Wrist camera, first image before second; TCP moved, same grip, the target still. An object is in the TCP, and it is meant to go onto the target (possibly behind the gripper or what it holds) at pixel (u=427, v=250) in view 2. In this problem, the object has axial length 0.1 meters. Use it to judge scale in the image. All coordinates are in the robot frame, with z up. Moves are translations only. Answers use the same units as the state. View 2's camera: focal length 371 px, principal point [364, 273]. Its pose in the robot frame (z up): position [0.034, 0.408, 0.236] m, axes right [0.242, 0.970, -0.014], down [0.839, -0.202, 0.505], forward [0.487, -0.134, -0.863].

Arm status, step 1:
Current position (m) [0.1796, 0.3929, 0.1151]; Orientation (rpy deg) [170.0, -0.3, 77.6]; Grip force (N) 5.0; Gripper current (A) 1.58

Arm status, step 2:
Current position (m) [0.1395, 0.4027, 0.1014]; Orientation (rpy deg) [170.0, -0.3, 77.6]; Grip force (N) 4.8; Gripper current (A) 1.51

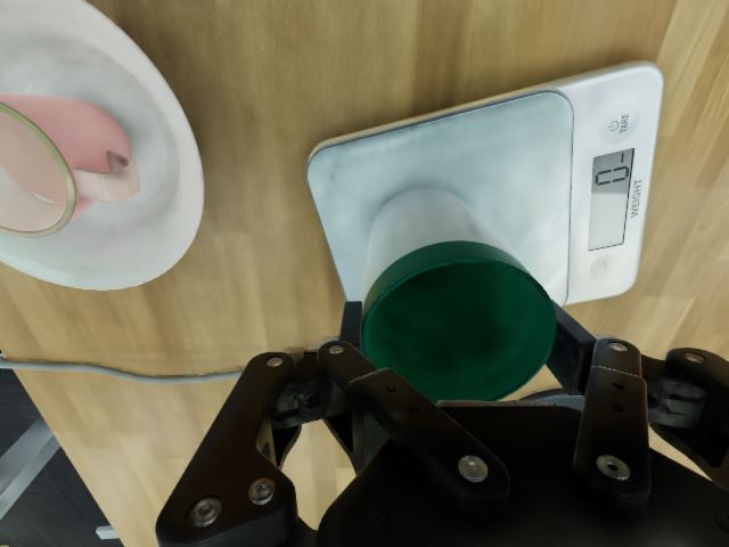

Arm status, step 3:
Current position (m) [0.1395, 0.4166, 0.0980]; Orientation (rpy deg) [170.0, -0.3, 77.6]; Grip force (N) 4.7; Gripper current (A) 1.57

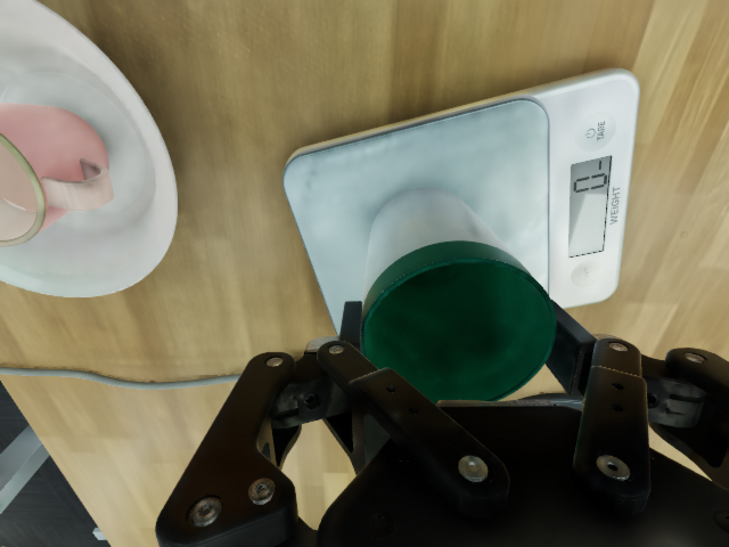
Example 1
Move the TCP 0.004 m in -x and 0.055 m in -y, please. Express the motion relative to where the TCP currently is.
[-0.0040, -0.0550, 0.0000]
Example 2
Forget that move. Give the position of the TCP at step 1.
[0.1796, 0.3929, 0.1151]
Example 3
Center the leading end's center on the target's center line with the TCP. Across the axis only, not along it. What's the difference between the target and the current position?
[0.0098, 0.0015, 0.0000]
